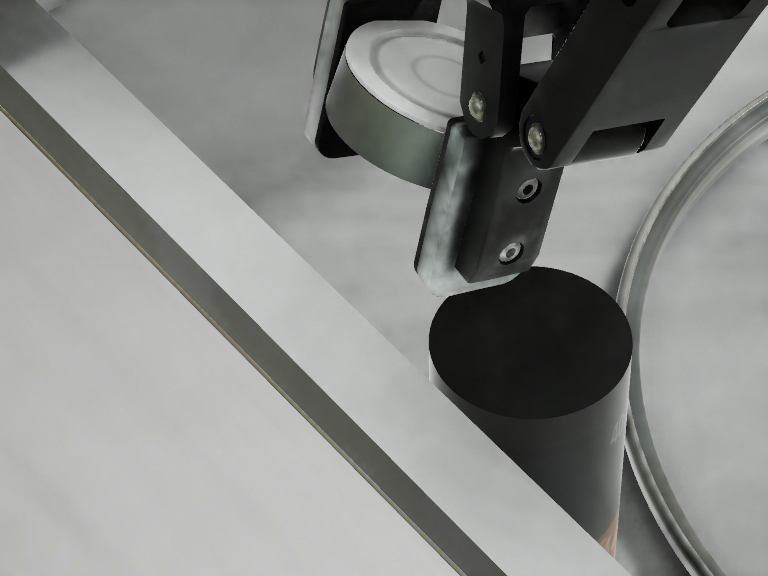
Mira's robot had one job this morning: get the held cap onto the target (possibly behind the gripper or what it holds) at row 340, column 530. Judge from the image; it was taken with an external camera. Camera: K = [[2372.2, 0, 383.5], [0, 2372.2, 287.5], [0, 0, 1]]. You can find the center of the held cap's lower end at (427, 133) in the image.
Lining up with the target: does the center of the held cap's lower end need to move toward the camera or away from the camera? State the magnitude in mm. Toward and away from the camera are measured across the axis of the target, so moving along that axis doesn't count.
Toward, 16.9 mm
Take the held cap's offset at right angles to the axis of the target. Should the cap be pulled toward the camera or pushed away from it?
pulled
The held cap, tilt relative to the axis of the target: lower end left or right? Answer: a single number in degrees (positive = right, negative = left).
-19
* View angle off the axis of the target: 41°
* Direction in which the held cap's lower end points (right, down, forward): [-0.31, 0.79, 0.53]
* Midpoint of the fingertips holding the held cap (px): (405, 216)
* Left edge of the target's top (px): (427, 339)
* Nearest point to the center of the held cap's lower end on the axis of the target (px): (535, 197)
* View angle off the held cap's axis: 62°
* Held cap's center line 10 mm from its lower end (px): (444, 89)
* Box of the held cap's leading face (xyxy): [325, 74, 526, 195]
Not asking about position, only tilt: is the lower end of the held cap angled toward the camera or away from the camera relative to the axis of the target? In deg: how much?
Toward, 14°
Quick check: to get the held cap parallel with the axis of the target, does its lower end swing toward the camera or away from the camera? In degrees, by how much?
Away, 14°
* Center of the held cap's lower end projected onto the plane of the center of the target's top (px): (429, 276)
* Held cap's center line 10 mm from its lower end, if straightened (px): (426, 94)
